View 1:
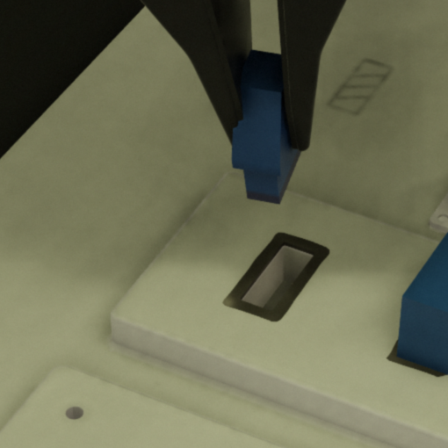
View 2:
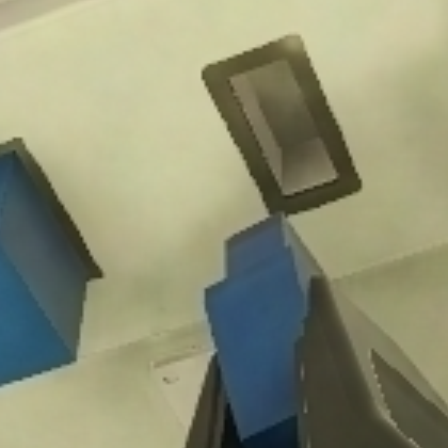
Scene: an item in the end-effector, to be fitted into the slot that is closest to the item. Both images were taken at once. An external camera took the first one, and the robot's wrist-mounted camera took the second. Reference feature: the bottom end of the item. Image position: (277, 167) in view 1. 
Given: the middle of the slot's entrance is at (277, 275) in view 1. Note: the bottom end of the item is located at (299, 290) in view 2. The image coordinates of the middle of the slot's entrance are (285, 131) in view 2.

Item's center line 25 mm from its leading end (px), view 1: (266, 73)
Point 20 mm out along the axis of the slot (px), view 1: (277, 200)
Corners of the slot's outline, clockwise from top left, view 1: (283, 241), (316, 252), (272, 311), (238, 299)
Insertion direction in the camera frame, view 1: [-0.03, 0.73, 0.68]
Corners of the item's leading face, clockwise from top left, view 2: (224, 239), (281, 209), (371, 338), (317, 365)
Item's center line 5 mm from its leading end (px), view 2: (302, 318)
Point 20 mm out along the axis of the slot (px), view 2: (296, 237)
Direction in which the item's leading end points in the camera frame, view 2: [-0.08, -0.42, 0.91]
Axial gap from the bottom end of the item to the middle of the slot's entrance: 28.9 mm
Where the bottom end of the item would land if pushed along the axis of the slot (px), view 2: (283, 130)
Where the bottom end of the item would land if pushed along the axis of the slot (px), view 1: (277, 276)

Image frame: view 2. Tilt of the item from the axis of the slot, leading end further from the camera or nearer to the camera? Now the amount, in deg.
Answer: Further, 8°

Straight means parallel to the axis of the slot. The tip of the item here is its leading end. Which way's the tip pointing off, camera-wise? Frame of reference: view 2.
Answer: Away from the camera.

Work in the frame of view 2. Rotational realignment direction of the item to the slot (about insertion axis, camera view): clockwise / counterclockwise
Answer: clockwise

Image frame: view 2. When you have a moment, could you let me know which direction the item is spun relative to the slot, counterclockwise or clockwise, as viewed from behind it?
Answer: Counterclockwise

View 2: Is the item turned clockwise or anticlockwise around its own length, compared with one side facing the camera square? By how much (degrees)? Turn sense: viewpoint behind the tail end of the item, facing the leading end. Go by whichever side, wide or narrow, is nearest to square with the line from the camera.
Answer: Anticlockwise, 26°

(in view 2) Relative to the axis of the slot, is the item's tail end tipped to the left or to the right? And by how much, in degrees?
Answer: Left, 1°
